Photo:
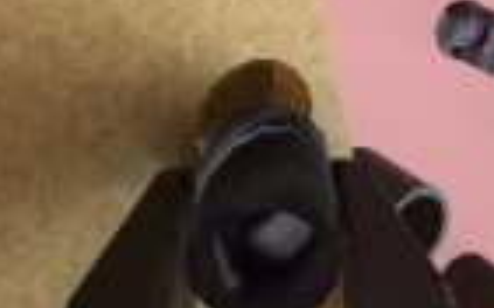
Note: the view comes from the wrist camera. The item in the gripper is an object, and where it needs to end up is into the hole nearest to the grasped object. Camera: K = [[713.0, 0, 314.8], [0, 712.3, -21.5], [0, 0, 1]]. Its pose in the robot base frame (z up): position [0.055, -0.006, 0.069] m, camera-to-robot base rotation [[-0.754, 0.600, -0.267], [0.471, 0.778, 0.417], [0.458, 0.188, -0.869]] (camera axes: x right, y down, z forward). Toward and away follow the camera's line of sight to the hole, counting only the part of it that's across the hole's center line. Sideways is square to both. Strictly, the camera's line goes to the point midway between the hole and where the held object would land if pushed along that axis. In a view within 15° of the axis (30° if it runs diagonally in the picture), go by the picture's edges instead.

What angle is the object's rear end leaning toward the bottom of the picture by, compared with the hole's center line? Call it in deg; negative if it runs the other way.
+23

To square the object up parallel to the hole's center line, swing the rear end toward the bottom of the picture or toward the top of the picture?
up

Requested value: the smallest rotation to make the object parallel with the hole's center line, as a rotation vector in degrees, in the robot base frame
[-6, -24, 0]

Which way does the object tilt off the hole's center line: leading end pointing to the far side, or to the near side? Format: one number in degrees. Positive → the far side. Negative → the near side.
+10

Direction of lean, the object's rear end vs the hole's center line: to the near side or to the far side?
near side

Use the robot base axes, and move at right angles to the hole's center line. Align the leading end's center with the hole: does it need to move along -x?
yes

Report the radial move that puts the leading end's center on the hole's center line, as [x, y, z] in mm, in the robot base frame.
[-1.1, -2.1, 0.0]

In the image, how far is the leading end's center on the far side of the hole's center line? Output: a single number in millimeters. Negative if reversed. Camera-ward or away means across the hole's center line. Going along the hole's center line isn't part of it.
+1.9

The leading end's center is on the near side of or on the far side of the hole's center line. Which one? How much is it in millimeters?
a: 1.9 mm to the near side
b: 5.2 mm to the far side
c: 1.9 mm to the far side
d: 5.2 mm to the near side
c

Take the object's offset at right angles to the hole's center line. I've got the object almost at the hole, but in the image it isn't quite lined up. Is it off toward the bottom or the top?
bottom
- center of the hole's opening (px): (256, 119)
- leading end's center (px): (266, 145)
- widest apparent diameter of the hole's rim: 129 px
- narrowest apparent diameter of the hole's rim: 107 px
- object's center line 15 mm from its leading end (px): (265, 228)
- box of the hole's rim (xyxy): [195, 59, 313, 178]
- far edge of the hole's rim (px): (294, 155)
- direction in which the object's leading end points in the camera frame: [-0.05, -0.33, 0.94]
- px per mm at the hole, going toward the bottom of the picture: 8.3
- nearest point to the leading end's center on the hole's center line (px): (265, 127)
